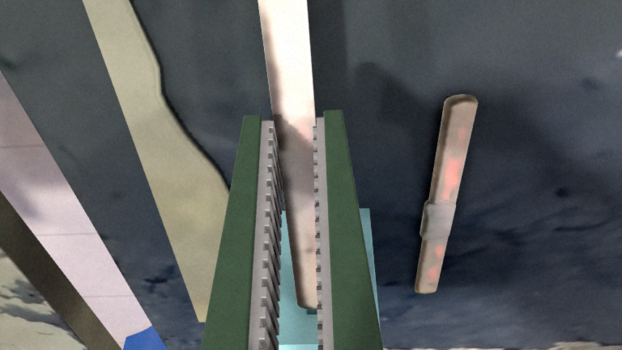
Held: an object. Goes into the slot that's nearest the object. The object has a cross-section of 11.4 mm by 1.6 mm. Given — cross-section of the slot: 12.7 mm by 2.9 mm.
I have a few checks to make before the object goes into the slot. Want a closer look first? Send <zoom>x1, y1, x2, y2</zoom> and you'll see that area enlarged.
<zoom>290, 240, 390, 340</zoom>
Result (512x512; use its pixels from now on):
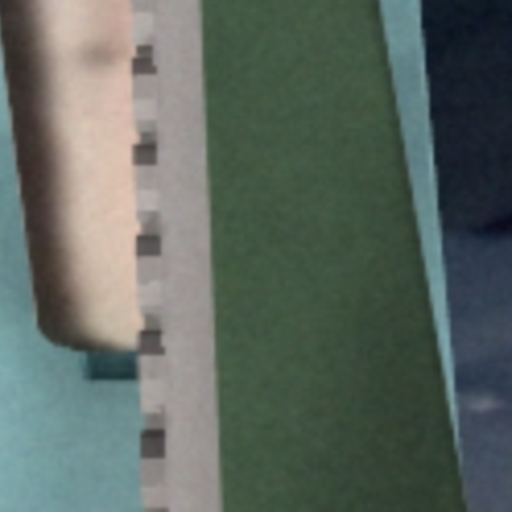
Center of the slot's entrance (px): (167, 361)
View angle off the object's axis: 40°
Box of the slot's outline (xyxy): [77, 341, 257, 381]
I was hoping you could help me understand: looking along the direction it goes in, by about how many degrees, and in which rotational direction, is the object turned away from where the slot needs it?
3° counterclockwise
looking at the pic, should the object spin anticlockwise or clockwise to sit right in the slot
clockwise
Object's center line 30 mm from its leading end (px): (89, 36)
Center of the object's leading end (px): (120, 346)
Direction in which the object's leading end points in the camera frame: [0.07, 0.81, 0.58]
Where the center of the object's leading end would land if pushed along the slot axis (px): (122, 359)
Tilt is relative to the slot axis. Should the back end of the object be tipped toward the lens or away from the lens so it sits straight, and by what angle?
Toward the lens, 11°
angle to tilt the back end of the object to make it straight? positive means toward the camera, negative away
+11°
